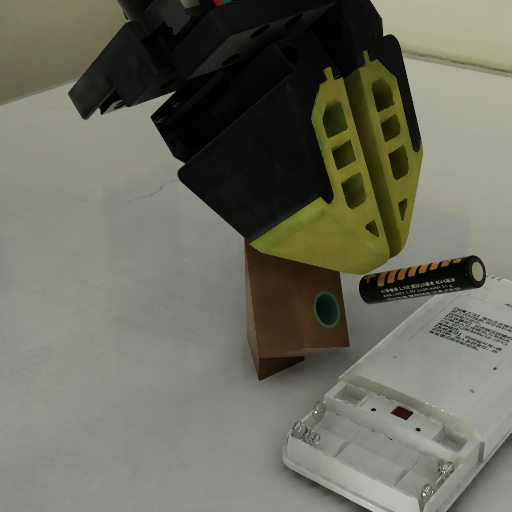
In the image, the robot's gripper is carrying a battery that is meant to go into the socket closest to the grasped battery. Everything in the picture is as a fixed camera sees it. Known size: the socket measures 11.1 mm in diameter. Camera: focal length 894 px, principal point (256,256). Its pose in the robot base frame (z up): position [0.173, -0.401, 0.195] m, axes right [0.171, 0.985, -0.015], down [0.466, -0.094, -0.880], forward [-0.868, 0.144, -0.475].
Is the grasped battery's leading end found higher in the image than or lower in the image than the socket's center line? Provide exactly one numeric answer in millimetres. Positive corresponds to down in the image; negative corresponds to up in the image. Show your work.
Leading end at (365,290), socket at (327,309)
Gap along the axis ≈ 19.3 mm
Pushed straight in, it lands at (325,301)
Its miss has a component of 8.6 px up in the image
Scale that way ≈ 2.83 px/mm
Offset = 8.6 / 2.83 = 3.0 mm
So: -3.0
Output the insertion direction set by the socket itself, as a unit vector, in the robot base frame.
[-0.63, -0.56, -0.53]
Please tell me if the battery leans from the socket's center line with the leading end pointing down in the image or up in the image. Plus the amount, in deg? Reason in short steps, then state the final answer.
Leading end at (365,290)
30 mm back along its center line: (438,278)
If it were straight, that would be at (436,271)
The difference has a component of 6.6 px down in the image
At about 3.19 px/mm, that's 6.6 / 3.19 = 2.1 mm
Its back end leans asin(2.1 / 30) = 4° that way, so its leading end points up in the image
So: up, 4°
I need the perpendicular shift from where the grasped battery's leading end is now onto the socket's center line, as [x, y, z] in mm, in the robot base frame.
[1.8, 0.3, -2.4]
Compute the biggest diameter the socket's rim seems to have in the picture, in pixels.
31 px
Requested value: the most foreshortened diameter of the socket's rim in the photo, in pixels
21 px
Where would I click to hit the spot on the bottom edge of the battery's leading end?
(368,304)
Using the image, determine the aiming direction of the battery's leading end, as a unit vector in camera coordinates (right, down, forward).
[-0.67, 0.16, 0.72]
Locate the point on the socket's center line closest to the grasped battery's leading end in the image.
(367,299)
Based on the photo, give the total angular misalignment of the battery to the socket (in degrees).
4°
